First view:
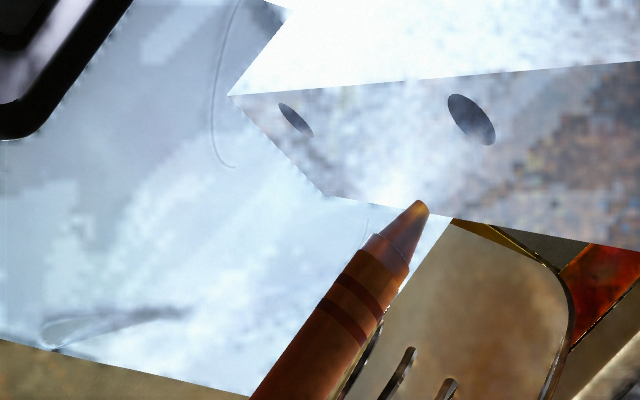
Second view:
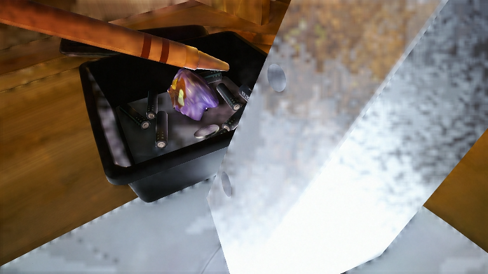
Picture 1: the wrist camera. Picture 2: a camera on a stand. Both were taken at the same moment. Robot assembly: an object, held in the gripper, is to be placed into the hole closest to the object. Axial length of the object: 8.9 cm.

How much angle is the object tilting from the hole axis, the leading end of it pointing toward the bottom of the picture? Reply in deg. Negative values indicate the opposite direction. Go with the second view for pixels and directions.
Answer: 3
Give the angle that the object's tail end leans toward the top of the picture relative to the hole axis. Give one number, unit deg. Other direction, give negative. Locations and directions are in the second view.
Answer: 3
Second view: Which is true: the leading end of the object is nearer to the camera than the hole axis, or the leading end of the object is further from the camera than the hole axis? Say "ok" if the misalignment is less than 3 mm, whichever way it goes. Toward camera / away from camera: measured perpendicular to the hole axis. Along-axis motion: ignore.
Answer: ok
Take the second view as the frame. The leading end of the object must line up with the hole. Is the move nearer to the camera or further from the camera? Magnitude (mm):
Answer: Further, 0.6 mm
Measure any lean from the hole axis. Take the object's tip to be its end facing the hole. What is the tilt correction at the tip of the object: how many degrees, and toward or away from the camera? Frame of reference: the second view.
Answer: 5° away from the camera
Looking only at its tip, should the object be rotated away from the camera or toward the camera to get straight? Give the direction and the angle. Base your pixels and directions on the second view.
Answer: Away from the camera, 5°
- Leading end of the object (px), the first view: [423, 206]
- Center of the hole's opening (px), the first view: [471, 120]
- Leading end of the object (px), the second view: [227, 67]
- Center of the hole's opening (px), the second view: [276, 77]
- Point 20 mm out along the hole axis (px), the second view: [226, 67]
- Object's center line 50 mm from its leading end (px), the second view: [40, 17]
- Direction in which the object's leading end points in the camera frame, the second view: [0.90, 0.14, 0.42]
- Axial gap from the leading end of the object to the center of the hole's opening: 19.7 mm
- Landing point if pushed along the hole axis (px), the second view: [277, 77]
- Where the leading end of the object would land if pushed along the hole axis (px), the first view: [474, 122]
